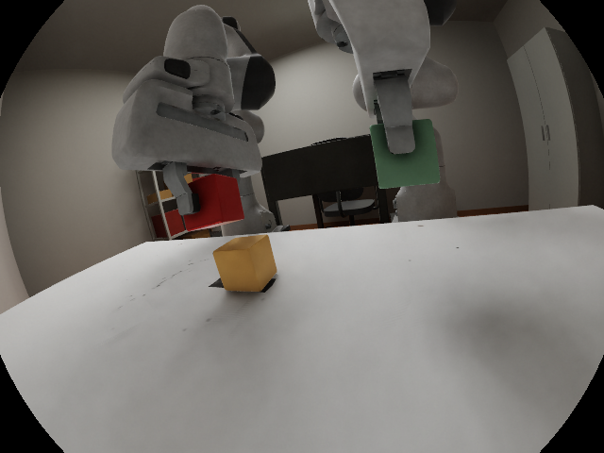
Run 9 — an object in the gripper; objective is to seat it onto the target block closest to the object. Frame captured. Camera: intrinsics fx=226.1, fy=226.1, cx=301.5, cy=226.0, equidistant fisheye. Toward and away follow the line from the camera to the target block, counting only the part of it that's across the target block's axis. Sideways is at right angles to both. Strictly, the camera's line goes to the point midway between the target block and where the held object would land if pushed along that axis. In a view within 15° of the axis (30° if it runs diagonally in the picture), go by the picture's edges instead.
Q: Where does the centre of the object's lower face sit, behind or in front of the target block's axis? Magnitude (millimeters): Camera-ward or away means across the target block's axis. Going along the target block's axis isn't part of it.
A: Unclear from this view: somewhere between 7 mm in front and 11 mm behind. A closer look or another angle would help.

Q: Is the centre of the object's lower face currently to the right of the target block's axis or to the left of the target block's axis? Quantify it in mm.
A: left, 20 mm

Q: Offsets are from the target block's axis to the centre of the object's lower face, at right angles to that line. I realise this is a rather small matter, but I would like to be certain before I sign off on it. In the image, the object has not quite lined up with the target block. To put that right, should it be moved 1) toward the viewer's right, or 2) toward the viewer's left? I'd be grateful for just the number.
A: 1

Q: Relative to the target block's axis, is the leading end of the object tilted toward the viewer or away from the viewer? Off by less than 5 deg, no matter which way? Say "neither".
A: toward

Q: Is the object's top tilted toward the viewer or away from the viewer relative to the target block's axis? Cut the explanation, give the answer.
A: away

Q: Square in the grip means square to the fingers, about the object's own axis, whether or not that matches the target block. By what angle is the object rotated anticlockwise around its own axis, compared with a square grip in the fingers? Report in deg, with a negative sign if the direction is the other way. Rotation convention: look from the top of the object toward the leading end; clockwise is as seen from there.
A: 10

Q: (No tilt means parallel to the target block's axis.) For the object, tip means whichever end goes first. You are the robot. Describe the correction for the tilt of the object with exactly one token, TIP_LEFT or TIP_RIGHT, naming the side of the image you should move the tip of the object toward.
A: TIP_RIGHT

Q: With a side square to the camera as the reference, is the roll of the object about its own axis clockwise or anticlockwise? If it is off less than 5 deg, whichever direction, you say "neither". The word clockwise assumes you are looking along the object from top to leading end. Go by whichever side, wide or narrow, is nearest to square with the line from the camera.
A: clockwise
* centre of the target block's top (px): (240, 242)
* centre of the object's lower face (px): (216, 225)
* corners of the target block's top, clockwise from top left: (211, 251), (234, 237), (268, 233), (248, 249)
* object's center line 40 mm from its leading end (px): (209, 188)
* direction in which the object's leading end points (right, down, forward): [0.22, 0.97, 0.04]
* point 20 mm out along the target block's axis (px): (235, 224)
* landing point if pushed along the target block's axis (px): (222, 247)
